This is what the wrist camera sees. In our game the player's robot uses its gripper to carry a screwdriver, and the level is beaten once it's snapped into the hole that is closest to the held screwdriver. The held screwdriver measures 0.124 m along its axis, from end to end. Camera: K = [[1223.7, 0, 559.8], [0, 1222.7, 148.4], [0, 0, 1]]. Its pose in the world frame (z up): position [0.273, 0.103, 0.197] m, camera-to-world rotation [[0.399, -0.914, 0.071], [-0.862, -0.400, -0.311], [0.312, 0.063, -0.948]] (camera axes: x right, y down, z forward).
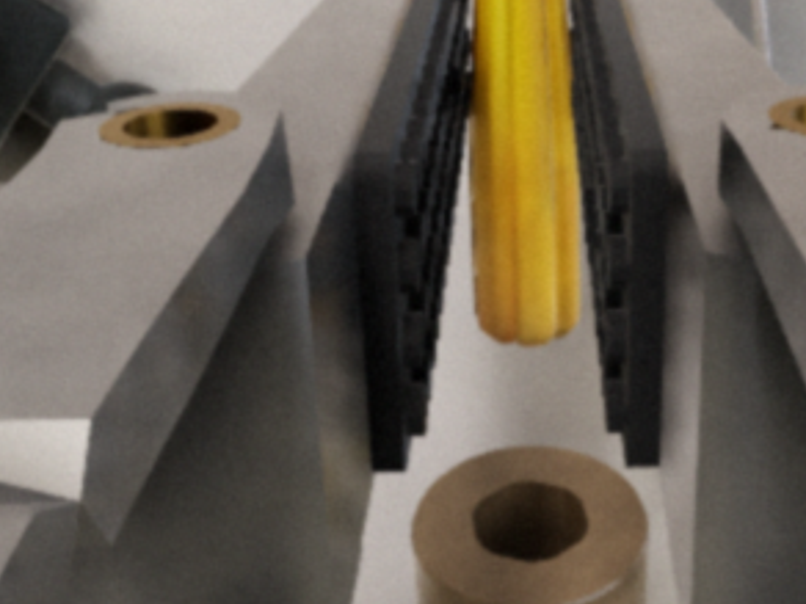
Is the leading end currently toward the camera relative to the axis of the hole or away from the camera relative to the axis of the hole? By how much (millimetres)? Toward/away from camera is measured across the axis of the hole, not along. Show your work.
Leading end at (527, 330), hole at (530, 519)
Gap along the axis ≈ 28.8 mm
Pushed straight in, it lands at (530, 518)
Its miss has a component of 1.3 px away from the camera
Scale that way ≈ 5.32 px/mm
Offset = 1.3 / 5.32 = 0.2 mm
Answer: away, 0.2 mm
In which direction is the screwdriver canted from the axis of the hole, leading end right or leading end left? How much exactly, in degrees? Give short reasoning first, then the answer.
Leading end at (527, 330)
30 mm back along its center line: (521, 89)
If it were straight, that would be at (523, 97)
The difference has a component of 2.5 px left
At about 9.04 px/mm, that's 2.5 / 9.04 = 0.3 mm
Its tail end leans asin(0.3 / 30) = 1° that way, so its leading end points right
Answer: right, 1 degree
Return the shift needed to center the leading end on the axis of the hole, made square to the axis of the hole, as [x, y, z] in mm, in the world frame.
[-0.1, 0.1, 0.2]
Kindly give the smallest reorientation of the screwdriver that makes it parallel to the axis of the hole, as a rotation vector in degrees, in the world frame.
[3, -5, 1]
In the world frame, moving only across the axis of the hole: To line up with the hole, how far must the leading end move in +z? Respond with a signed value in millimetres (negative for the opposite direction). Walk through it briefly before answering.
Move right ≈ 0.0 mm, along [0.42, -0.86, 0.28]
Move away from the camera ≈ -0.2 mm, along [0.43, -0.09, -0.90]
z: 0.0 × 0.28 + -0.2 × -0.9 = 0.2 mm
Answer: 0.2
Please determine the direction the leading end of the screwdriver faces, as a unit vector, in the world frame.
[-0.84, -0.49, -0.24]
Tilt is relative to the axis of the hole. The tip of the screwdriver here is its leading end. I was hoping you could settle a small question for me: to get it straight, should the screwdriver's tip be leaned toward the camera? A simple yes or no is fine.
No
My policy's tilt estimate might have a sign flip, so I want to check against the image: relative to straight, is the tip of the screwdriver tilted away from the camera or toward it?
The tip is tilted toward the camera.
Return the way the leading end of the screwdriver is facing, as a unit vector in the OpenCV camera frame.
[0.01, 0.95, 0.32]
